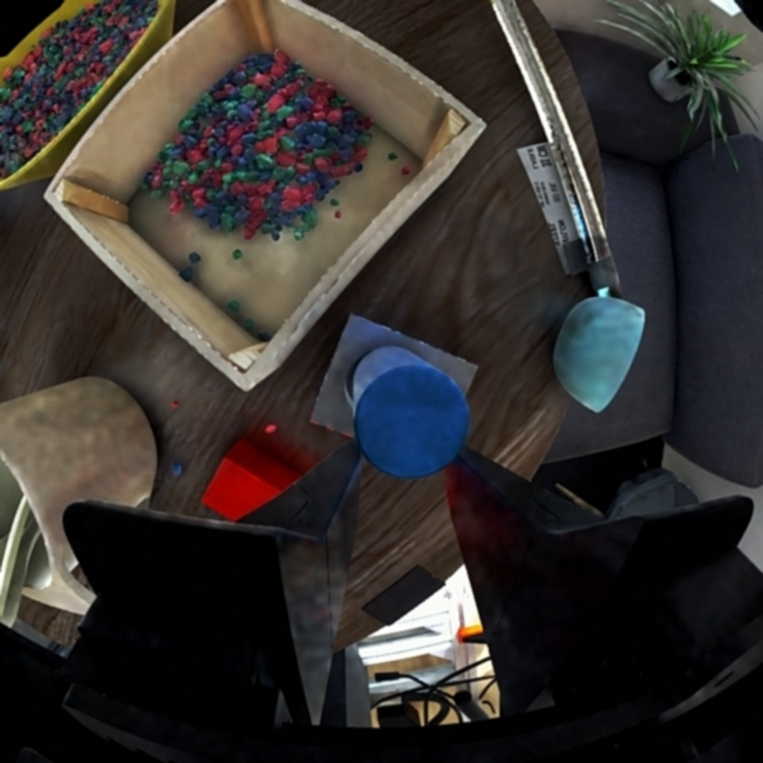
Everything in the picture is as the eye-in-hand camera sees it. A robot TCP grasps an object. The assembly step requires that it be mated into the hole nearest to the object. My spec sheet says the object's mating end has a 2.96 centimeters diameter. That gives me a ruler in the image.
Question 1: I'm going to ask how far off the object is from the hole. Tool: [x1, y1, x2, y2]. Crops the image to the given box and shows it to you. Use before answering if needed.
[330, 320, 470, 460]
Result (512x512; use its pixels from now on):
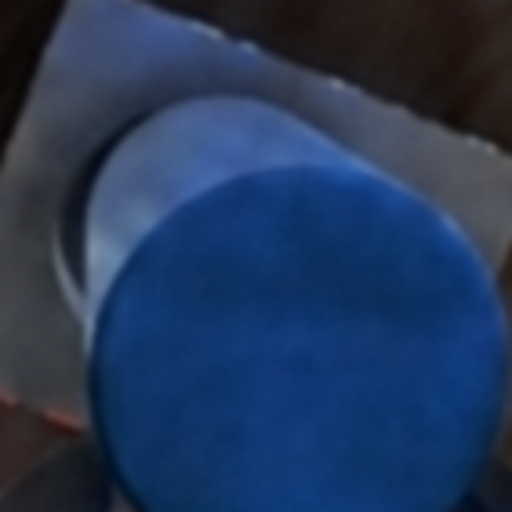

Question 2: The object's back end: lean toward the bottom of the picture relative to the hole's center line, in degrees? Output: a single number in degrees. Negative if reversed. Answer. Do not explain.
-0.6

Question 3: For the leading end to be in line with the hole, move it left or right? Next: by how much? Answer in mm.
Left, 3 mm

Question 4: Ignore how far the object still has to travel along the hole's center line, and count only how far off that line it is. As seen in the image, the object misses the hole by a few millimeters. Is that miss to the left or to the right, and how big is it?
To the right, 3 mm

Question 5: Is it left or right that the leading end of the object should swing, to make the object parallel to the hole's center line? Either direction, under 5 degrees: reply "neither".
neither

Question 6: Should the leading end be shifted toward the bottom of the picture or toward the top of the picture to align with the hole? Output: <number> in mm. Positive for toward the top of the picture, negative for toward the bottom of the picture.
-2
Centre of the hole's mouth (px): [191, 243]
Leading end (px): [221, 230]
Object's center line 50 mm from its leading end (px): [287, 344]
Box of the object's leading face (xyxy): [86, 96, 353, 360]
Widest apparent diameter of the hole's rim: 274 px
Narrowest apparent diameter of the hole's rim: 266 px
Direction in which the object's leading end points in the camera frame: [-0.07, -0.16, 0.98]

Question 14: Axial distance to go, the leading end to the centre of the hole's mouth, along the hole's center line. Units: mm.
Unclear when looking along the axis: roughly 0 to 9 mm. A look from the side would settle it.
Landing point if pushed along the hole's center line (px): [219, 226]
